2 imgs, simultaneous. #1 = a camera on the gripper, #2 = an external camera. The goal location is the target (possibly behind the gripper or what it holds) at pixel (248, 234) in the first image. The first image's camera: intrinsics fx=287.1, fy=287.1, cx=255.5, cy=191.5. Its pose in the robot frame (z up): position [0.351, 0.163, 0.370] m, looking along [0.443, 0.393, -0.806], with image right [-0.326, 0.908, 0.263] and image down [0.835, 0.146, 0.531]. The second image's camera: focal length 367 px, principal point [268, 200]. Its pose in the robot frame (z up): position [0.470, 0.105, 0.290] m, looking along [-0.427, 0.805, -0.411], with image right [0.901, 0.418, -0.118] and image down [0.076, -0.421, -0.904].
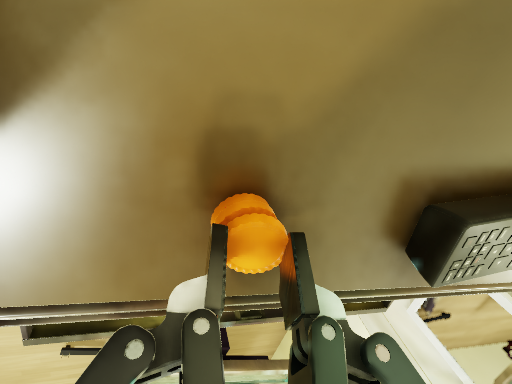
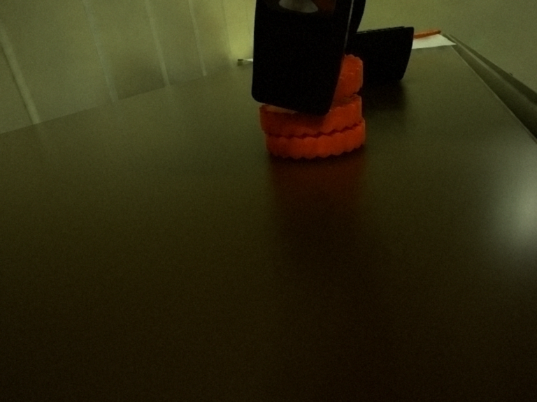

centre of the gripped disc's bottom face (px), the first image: [253, 239]
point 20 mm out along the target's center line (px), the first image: [259, 265]
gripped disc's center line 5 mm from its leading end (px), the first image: [254, 247]
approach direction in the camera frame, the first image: [-0.26, -0.53, 0.81]
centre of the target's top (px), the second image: [309, 101]
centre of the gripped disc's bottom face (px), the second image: [310, 88]
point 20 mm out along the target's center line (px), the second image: [304, 32]
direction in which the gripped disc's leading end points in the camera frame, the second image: [0.14, 0.81, 0.56]
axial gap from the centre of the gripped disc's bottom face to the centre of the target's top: 4 mm
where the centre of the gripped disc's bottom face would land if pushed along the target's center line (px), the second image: [310, 100]
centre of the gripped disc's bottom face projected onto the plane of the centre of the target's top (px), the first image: [251, 234]
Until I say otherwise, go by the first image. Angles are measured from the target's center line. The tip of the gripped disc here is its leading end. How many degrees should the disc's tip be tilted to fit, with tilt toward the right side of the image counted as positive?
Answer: -10°
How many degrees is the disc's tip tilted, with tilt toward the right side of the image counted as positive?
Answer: 10°
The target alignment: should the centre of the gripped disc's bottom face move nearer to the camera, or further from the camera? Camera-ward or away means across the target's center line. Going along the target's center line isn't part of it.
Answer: nearer
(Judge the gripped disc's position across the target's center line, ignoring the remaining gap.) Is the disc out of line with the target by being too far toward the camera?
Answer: No
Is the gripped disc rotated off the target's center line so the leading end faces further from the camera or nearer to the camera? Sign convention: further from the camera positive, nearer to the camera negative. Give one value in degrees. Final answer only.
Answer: 3
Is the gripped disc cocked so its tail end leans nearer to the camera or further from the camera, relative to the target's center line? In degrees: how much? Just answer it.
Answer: nearer, 3°
